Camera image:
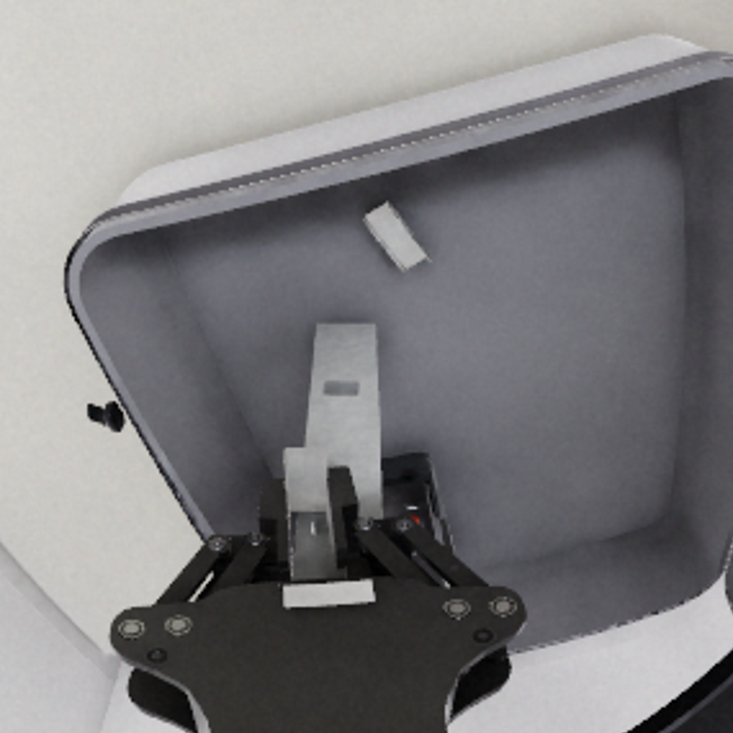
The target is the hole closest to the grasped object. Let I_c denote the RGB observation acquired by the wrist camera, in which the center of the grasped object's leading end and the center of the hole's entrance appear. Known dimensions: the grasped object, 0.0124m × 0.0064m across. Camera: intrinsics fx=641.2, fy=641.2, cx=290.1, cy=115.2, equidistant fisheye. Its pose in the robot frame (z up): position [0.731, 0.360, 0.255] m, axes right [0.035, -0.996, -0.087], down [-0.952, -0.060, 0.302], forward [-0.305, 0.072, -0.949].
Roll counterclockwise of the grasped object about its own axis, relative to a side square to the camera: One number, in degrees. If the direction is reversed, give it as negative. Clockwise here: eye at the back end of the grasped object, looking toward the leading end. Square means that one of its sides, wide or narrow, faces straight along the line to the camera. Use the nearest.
-4
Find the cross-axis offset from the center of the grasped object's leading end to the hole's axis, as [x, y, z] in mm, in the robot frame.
[0.7, -8.6, 1.0]
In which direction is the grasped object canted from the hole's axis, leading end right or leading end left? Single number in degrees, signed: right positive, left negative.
0
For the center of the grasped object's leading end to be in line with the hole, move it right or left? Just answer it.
Right
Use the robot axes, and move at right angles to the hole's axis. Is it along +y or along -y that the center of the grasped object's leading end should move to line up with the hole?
-y
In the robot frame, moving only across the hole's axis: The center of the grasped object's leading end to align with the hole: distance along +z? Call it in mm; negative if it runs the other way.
+1
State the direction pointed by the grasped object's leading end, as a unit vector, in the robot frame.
[-1.00, -0.08, 0.00]
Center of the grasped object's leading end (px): (308, 517)
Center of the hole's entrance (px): (335, 524)
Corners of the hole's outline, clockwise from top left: (313, 513), (358, 514), (357, 534), (311, 533)
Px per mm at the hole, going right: 3.1
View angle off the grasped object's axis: 37°
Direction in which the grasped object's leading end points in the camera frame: [0.04, 0.95, 0.30]
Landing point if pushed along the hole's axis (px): (308, 521)
